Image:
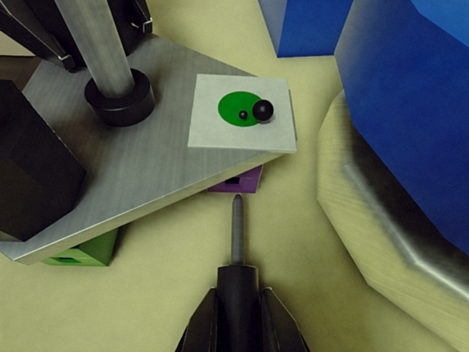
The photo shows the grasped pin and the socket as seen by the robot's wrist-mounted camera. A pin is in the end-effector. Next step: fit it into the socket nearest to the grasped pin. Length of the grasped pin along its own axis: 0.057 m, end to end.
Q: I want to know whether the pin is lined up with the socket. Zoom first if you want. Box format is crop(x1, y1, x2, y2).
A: crop(190, 150, 320, 280)
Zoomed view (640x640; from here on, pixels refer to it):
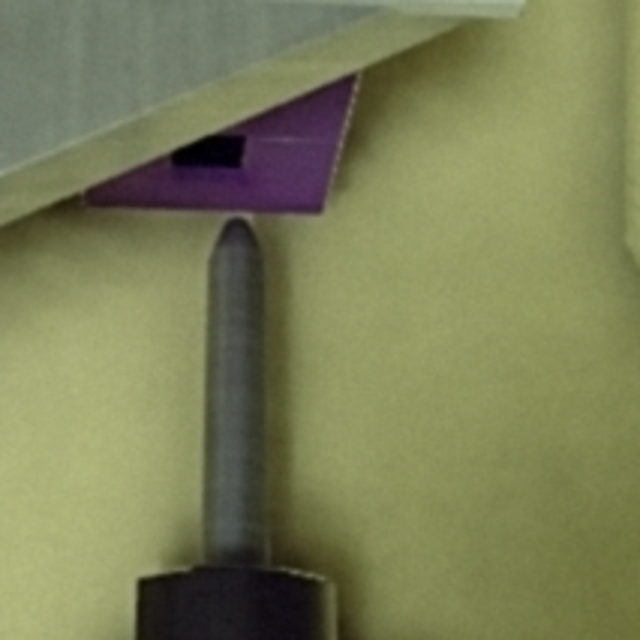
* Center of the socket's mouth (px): (208, 156)
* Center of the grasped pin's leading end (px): (237, 219)
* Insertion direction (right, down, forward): [0.02, -0.85, 0.52]
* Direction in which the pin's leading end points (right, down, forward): [0.01, -0.87, 0.49]
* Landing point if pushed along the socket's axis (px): (237, 167)

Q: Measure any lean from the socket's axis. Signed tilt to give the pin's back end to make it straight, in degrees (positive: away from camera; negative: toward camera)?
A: -2°

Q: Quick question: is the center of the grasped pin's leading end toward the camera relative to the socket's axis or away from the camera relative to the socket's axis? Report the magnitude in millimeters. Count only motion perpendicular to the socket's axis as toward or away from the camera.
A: Away, 1.8 mm

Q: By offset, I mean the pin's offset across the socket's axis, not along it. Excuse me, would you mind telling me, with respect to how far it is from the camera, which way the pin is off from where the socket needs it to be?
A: Too far from the camera
